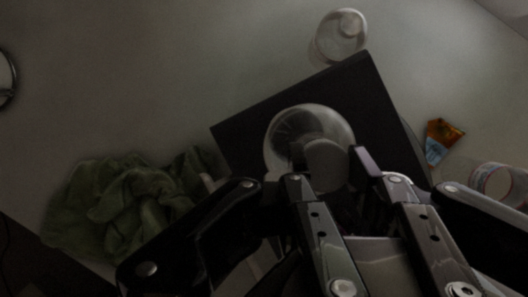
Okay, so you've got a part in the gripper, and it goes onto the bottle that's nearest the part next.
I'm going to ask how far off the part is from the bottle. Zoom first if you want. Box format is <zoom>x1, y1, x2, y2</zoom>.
<zoom>270, 120, 370, 220</zoom>
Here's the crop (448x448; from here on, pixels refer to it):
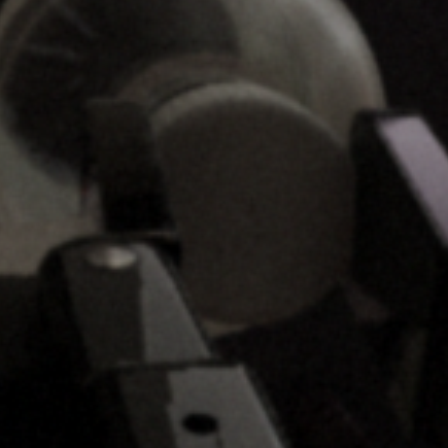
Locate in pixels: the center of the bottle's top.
(204, 163)
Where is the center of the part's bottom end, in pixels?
(229, 194)
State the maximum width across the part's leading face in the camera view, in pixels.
227 px
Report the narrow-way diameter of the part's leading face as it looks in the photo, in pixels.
220 px
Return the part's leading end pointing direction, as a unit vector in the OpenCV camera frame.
[0.02, -0.11, 0.99]
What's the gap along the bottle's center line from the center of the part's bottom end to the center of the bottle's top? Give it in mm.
Unclear when looking along the axis: about 9 to 29 mm. A side view would help.
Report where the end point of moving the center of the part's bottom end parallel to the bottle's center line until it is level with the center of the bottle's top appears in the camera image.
(214, 177)
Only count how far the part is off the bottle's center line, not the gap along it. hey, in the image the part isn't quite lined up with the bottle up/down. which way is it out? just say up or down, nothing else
down
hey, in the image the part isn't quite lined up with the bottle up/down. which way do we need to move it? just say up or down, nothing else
up
